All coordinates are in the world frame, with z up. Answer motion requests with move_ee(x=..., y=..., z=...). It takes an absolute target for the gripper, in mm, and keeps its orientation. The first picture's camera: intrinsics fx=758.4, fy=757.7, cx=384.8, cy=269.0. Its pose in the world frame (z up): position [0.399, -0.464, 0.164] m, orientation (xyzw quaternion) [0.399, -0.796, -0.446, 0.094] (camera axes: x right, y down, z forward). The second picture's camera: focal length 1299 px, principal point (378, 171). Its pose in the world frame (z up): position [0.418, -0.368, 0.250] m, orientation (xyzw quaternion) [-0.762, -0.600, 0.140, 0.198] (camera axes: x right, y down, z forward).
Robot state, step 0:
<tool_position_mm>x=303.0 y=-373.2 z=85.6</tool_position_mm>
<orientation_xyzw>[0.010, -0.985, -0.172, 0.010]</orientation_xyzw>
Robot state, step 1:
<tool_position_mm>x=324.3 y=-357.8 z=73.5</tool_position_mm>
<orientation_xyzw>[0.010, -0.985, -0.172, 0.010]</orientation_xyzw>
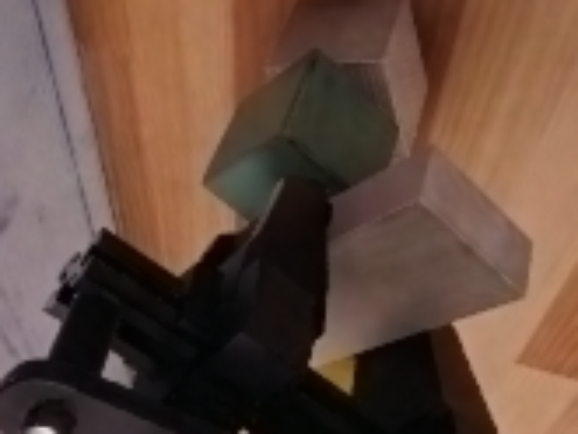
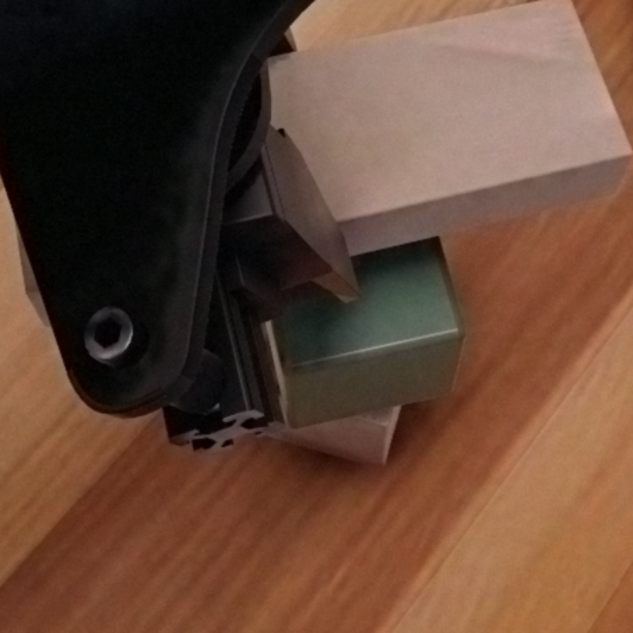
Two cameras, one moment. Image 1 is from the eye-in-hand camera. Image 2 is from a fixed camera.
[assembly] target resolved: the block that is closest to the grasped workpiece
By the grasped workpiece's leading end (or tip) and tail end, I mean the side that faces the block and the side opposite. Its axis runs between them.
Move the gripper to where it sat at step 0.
move_ee(x=303.0, y=-373.2, z=85.6)
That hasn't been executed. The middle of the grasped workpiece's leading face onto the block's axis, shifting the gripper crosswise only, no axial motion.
move_ee(x=337.1, y=-354.5, z=73.5)
